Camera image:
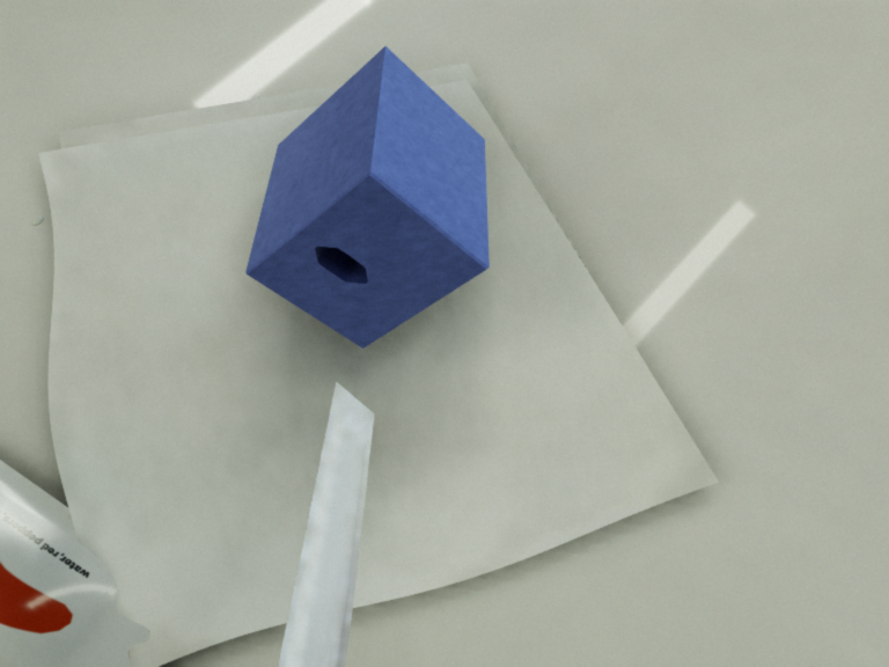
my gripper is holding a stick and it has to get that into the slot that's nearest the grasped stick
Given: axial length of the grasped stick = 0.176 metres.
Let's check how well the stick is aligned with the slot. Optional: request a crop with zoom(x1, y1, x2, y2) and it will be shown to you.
zoom(160, 190, 600, 630)
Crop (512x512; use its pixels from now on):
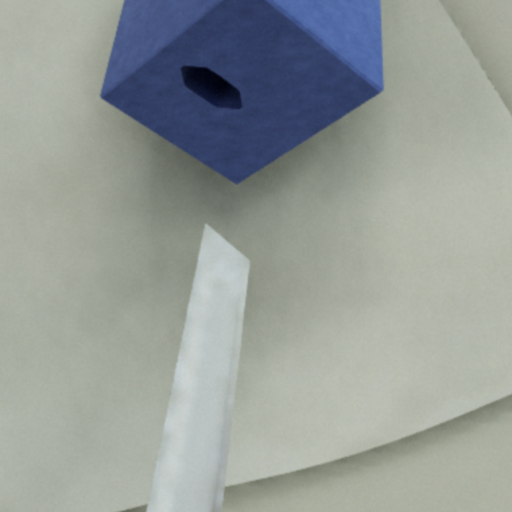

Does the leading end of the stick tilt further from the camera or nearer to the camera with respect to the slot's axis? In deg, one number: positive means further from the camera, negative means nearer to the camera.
21

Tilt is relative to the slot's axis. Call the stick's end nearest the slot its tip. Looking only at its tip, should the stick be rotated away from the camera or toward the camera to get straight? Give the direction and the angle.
Toward the camera, 21°

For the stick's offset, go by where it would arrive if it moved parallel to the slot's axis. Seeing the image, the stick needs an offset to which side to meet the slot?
The left

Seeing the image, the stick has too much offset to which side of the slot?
The right

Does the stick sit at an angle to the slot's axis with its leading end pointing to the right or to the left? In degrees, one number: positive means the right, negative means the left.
2

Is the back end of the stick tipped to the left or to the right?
left
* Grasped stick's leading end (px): (227, 242)
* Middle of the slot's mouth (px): (212, 87)
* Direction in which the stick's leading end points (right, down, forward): [-0.01, -0.47, 0.88]
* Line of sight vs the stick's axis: 33°
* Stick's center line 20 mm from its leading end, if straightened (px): (213, 373)
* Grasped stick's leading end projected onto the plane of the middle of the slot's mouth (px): (244, 89)
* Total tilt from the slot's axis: 21°
